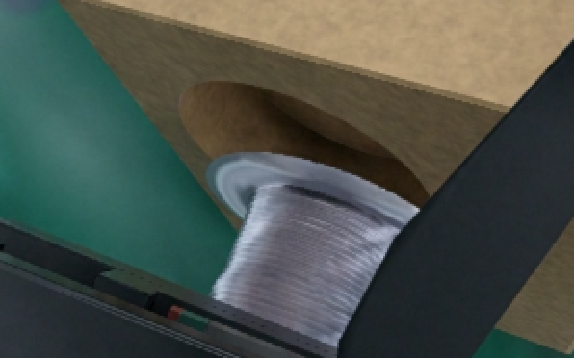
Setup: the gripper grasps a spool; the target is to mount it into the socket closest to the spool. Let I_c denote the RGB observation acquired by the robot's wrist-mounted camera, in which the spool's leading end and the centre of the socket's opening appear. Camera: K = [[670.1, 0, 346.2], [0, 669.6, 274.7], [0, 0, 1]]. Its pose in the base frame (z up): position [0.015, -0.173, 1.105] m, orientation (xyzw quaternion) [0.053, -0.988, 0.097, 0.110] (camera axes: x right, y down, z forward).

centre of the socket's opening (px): x=304, y=169
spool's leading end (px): x=331, y=221
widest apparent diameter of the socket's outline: 281 px
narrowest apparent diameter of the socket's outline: 103 px
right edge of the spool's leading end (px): x=451, y=272
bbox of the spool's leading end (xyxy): [208, 147, 459, 278]
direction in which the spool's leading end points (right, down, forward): [0.34, -0.90, 0.28]
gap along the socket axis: 7 mm
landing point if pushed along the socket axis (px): x=342, y=198
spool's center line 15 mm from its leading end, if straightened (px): x=307, y=273

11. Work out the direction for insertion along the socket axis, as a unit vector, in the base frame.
[-0.33, -0.94, 0.00]

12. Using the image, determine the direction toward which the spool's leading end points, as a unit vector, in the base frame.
[-0.28, -0.96, -0.03]

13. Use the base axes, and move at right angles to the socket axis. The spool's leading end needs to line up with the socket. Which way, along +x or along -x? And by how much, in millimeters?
11 mm +x

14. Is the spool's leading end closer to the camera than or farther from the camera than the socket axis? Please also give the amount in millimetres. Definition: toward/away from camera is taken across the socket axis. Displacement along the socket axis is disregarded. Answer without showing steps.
6 mm farther

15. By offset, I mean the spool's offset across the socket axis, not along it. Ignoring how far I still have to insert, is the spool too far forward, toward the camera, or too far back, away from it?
It's too far back.

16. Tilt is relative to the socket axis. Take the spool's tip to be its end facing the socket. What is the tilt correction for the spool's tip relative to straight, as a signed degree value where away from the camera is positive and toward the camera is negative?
-2°

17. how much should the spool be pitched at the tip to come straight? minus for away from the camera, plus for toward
+2°

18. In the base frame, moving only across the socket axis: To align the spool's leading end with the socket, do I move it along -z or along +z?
+z
